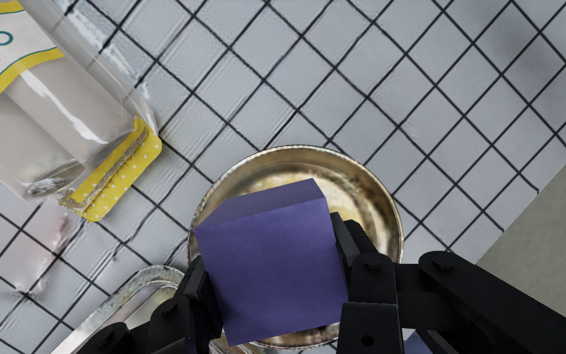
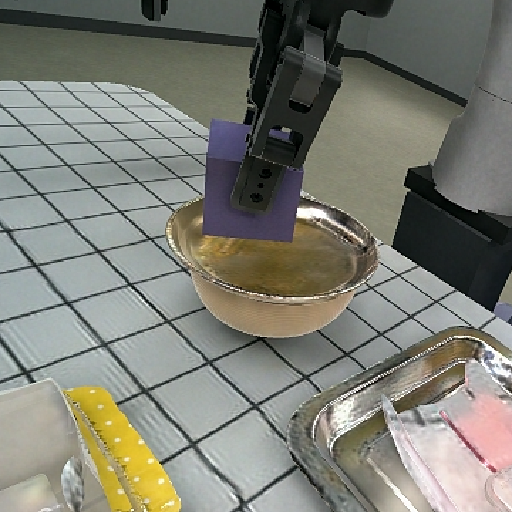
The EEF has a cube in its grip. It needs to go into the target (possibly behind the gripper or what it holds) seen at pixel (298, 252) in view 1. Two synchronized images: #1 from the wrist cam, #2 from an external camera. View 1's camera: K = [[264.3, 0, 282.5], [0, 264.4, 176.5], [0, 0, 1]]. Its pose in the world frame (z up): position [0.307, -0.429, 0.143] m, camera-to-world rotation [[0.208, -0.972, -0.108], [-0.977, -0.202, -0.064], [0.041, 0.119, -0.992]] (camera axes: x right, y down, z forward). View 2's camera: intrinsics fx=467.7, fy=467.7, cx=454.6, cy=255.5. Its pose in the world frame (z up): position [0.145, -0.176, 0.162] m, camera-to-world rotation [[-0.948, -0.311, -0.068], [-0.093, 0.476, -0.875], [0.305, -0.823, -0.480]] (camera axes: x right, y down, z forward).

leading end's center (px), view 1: (279, 230)
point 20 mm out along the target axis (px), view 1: (301, 266)
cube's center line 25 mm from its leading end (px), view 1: (278, 248)
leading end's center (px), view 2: (248, 216)
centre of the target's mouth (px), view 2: (282, 236)
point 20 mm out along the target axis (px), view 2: (286, 211)
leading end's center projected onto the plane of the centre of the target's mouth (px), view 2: (246, 238)
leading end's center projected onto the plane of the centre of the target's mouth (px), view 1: (278, 221)
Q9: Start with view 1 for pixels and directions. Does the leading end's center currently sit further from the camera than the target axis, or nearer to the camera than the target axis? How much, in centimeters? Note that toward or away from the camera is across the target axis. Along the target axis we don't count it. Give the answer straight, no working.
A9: 2.3 cm nearer
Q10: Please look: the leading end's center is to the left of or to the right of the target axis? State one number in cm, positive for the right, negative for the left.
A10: -0.9
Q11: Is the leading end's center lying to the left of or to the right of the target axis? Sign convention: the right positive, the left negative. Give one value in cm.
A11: -0.9
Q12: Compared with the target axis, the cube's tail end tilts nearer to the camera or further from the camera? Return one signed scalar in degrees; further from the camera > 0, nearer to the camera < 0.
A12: +0.5
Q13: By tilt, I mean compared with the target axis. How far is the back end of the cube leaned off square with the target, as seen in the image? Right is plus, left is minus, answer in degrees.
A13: -3.3°
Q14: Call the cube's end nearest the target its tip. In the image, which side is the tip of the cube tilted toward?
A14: Right
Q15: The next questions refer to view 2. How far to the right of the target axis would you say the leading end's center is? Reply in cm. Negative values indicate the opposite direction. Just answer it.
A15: -2.3
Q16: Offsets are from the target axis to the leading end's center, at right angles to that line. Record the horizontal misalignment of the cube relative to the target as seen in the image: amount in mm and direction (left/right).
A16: 23 mm left
